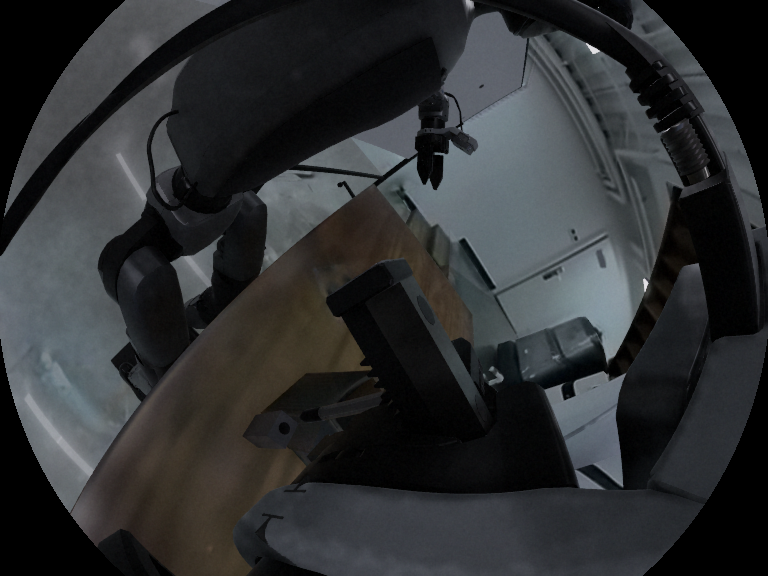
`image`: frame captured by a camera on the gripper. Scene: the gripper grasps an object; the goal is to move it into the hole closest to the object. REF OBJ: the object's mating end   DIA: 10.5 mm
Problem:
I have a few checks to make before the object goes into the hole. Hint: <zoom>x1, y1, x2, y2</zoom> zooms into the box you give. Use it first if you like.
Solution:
<zoom>260, 370, 360, 470</zoom>
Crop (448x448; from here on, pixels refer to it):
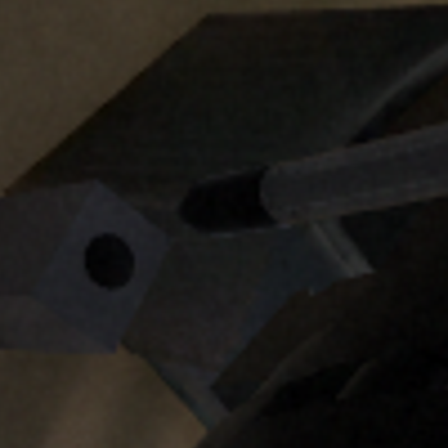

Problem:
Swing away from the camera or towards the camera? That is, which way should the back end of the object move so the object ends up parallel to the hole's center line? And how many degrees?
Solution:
1 degree away

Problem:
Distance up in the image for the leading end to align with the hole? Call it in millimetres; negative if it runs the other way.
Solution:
-7.5

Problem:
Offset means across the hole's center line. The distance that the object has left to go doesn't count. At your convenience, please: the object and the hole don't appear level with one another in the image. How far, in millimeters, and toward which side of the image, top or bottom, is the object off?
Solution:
Toward the top, 7.5 mm

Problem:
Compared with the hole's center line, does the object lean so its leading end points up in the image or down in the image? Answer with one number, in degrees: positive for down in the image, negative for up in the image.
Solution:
0
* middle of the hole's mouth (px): (109, 261)
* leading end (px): (182, 212)
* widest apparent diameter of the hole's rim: 57 px
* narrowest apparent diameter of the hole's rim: 49 px
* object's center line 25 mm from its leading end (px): (263, 198)
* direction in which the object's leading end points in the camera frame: [-0.74, 0.44, 0.51]
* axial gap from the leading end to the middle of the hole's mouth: 33.9 mm
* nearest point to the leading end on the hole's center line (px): (202, 252)
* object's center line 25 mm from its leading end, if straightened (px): (265, 198)
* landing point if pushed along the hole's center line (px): (91, 226)
